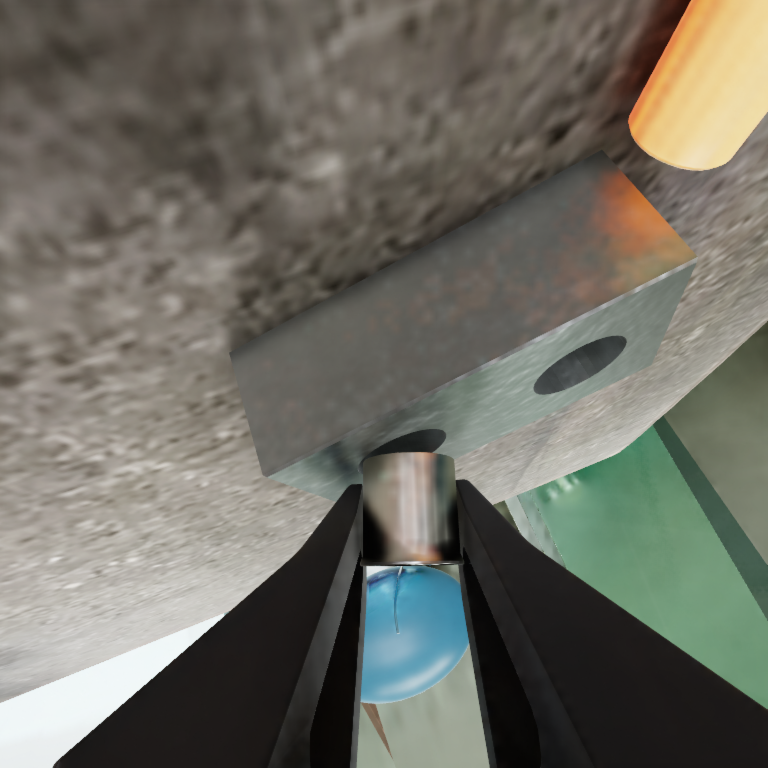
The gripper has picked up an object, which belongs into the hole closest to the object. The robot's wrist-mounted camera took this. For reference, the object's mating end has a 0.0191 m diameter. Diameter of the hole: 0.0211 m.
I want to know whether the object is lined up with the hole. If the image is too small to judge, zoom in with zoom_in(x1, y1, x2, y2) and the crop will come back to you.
zoom_in(280, 380, 500, 600)
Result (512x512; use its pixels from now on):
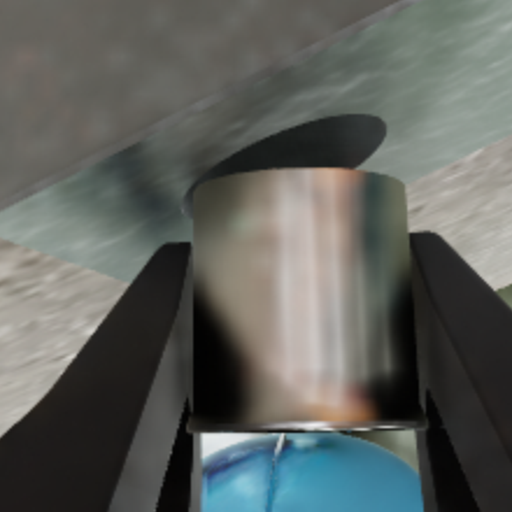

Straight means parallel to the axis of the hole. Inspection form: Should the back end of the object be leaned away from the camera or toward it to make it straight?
The back end should be leaned 5° toward the camera.

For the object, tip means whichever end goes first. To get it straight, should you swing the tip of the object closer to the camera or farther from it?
farther

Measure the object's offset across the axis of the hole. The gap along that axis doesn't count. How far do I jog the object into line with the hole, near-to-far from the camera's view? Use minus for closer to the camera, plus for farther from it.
+4.8 mm

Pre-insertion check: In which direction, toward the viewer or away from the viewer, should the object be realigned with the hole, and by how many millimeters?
Away from the viewer, 4.8 mm
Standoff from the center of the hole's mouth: 3.8 mm
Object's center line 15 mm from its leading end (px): (305, 364)
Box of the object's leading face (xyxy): [193, 166, 405, 210]

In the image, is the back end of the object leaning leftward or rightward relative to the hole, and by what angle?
Leftward, 21°

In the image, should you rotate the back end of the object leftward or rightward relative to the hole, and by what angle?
Rightward, 21°
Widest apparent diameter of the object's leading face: 212 px
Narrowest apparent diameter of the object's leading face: 43 px
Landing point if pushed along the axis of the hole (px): (283, 153)
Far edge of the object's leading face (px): (309, 210)
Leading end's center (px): (299, 190)
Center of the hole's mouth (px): (285, 170)
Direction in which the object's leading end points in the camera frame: [-0.02, -0.94, 0.35]
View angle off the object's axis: 78 degrees
